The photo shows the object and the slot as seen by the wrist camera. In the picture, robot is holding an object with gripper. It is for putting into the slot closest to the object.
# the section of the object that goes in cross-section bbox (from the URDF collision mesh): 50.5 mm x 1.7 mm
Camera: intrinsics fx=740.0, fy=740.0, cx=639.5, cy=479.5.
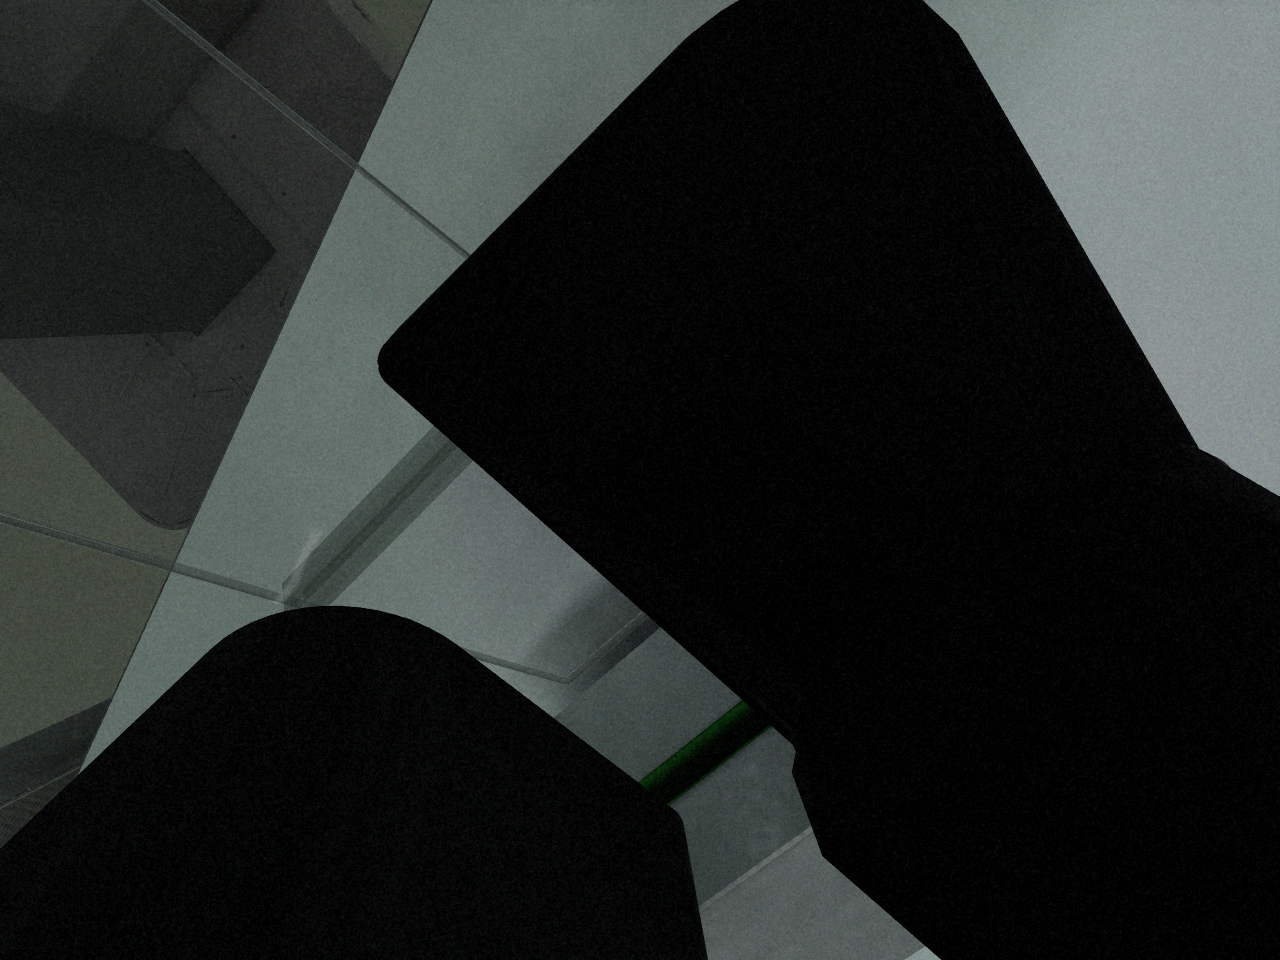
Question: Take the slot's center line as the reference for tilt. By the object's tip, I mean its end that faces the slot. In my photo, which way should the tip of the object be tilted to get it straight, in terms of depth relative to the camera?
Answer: Toward the camera
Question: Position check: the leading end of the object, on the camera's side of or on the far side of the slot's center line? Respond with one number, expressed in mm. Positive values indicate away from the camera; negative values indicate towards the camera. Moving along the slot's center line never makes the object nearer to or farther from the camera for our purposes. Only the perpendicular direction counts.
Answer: -3.3
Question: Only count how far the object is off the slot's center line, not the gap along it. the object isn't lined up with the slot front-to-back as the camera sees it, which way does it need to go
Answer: back, away from the camera
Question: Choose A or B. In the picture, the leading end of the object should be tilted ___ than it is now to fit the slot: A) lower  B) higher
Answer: A
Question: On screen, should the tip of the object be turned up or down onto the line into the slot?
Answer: down
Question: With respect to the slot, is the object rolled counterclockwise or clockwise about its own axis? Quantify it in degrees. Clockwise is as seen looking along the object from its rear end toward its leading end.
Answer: 0°
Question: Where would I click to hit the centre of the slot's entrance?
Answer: (649, 796)
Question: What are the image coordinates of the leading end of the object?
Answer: (666, 596)
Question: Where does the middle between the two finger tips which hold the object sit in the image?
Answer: (548, 532)
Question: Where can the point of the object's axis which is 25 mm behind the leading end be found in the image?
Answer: (574, 551)
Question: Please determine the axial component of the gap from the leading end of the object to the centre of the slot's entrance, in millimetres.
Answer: 22.5
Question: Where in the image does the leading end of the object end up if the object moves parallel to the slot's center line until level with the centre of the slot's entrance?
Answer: (744, 655)
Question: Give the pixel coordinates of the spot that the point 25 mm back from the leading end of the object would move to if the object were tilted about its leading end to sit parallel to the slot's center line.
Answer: (563, 519)
